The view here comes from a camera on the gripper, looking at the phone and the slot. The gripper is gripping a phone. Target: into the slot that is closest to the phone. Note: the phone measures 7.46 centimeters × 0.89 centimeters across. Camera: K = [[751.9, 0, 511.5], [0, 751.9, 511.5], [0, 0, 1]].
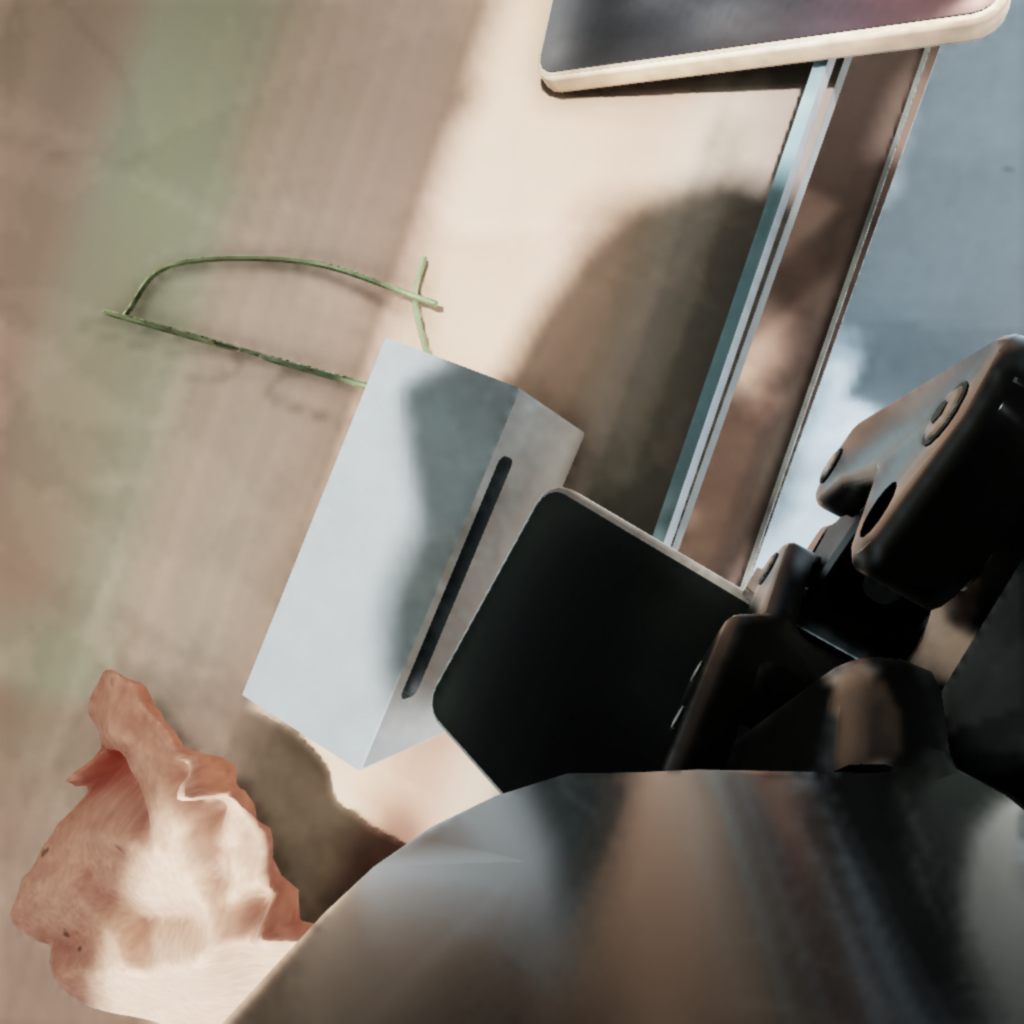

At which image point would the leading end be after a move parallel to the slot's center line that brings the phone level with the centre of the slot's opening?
(457, 579)

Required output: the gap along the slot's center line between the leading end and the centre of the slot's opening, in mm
12.0

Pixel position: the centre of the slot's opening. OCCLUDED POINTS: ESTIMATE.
(457, 578)

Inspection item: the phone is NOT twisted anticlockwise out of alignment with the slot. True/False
True

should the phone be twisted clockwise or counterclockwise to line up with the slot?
counterclockwise

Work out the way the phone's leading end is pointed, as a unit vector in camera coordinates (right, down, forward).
[-0.60, -0.40, 0.69]

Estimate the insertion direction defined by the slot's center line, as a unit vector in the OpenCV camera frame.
[-0.85, -0.38, 0.36]

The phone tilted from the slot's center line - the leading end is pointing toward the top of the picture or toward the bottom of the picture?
up

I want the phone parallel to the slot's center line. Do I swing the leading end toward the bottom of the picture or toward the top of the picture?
down

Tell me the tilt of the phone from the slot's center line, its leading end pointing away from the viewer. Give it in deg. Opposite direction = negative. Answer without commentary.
22

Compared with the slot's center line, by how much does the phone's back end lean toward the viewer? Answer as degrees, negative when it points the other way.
22

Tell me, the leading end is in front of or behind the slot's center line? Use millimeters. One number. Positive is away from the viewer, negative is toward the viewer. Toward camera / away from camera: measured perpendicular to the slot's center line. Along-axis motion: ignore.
0.1

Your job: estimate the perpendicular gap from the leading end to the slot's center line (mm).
0.1
